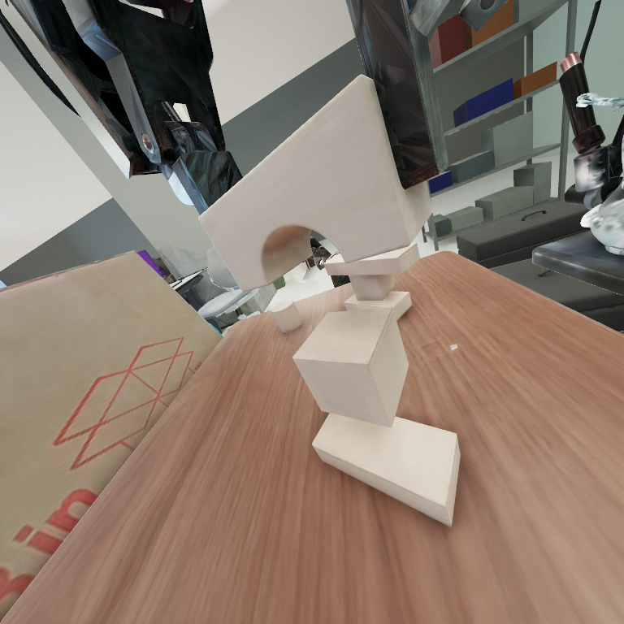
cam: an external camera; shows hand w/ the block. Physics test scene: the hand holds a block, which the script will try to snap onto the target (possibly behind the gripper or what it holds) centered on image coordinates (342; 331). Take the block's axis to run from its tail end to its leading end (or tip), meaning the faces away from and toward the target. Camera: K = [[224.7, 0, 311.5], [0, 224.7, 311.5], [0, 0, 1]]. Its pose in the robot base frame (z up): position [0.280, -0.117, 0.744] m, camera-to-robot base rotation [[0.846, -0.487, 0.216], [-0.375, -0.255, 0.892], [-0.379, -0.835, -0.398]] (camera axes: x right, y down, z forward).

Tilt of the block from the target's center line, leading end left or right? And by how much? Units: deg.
right, 2°

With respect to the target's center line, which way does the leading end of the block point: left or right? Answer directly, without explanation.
right

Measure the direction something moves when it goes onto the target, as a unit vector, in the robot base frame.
[0.00, 0.00, -1.00]

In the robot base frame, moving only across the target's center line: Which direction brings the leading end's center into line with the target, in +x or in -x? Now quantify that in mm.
-x, 4.5 mm

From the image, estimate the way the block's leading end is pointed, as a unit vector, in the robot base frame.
[0.01, -0.06, -1.00]

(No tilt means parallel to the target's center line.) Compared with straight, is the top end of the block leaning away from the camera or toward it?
Away

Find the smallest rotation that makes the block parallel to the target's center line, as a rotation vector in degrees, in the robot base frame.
[3, 1, 0]

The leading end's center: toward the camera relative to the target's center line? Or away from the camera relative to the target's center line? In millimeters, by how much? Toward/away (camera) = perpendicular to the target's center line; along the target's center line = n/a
away, 3.9 mm

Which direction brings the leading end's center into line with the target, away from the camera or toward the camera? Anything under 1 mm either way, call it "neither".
toward

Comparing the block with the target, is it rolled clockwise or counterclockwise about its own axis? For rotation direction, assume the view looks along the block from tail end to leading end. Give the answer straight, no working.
clockwise

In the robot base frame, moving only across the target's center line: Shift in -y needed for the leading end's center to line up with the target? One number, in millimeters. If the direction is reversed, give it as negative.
+2.4
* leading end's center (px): (324, 258)
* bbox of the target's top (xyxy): [290, 305, 393, 363]
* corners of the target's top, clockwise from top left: (327, 311), (393, 305), (368, 363), (290, 357)
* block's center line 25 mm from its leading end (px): (291, 179)
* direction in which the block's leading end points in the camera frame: [0.41, 0.84, 0.35]
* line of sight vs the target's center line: 59°
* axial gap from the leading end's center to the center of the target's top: 26.1 mm
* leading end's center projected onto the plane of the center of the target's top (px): (349, 323)
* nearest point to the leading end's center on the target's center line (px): (316, 265)
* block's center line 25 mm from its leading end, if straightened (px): (293, 177)
